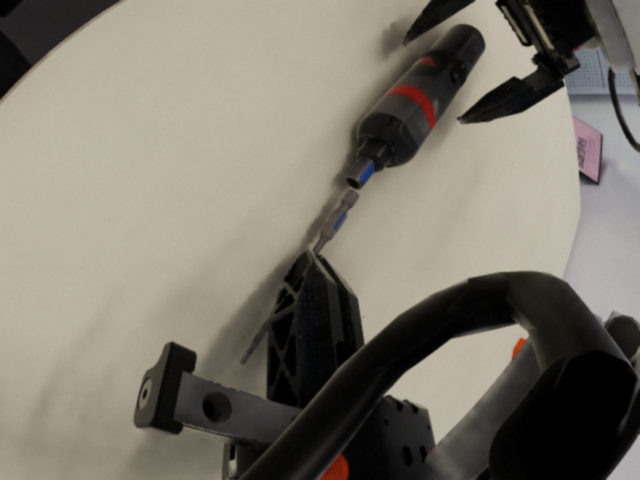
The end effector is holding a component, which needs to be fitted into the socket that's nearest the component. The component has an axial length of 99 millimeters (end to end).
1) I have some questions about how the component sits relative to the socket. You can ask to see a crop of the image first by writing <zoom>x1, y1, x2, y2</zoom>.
<zoom>290, 150, 390, 250</zoom>
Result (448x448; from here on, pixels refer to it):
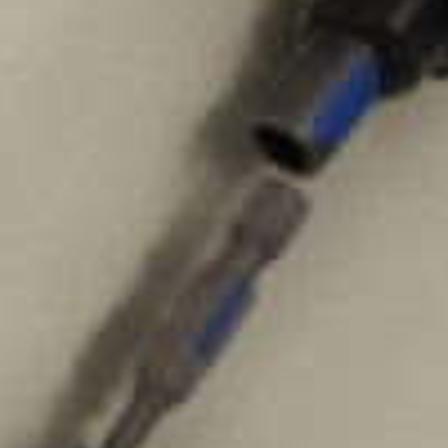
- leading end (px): x=288, y=190
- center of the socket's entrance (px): x=280, y=148
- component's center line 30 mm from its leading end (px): x=139, y=418
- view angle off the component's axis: 71°
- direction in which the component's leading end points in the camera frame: [0.54, -0.83, 0.14]
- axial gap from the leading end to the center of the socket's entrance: 3.7 mm
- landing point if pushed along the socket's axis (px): x=307, y=166
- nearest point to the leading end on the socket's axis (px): x=261, y=172
